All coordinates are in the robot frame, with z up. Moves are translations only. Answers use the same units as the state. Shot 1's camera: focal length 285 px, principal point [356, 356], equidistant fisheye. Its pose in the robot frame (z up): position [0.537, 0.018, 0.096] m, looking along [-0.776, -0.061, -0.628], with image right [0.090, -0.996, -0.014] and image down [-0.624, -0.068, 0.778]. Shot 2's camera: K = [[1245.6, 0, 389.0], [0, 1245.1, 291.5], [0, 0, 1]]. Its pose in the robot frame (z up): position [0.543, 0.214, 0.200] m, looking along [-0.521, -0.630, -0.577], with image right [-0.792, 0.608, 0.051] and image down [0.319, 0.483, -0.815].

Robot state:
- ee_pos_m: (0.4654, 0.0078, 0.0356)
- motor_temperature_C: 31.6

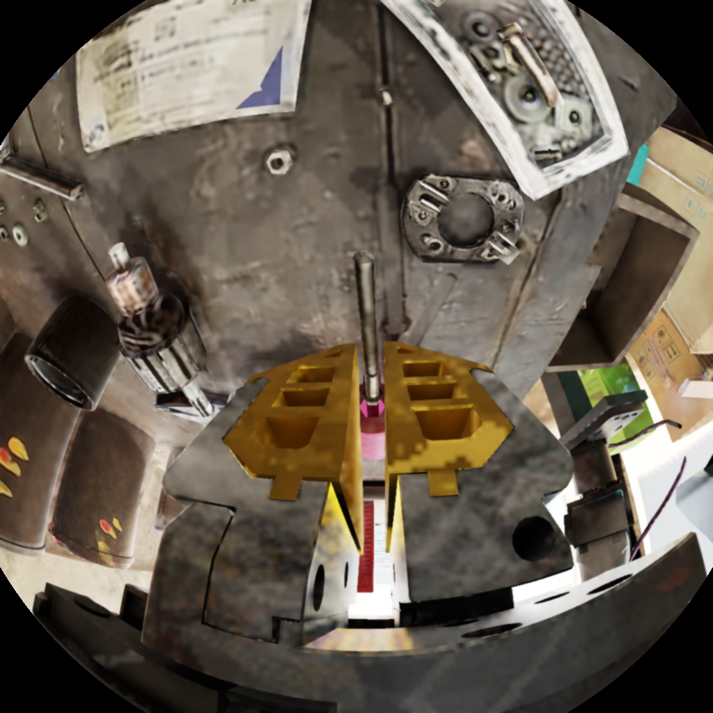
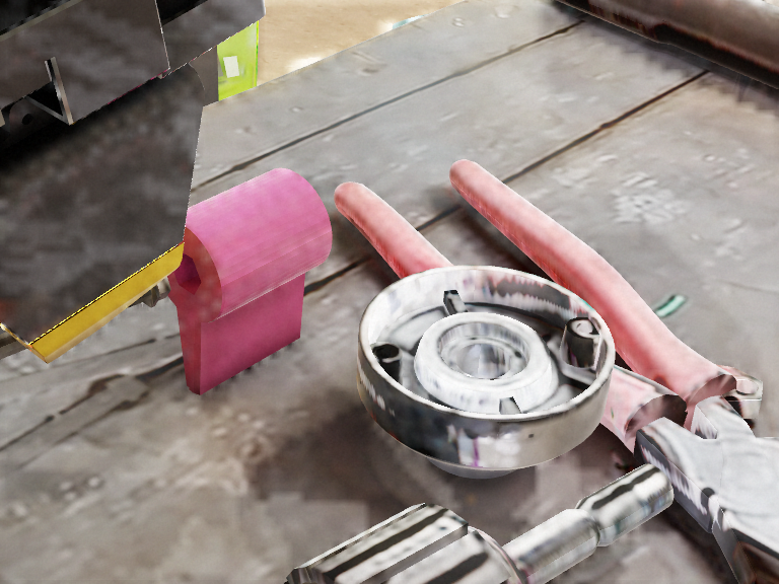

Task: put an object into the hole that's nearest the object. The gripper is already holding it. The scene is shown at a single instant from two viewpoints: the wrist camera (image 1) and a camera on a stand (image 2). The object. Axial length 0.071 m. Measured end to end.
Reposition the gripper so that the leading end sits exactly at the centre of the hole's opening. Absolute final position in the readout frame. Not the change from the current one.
(0.4588, 0.0072, 0.0359)
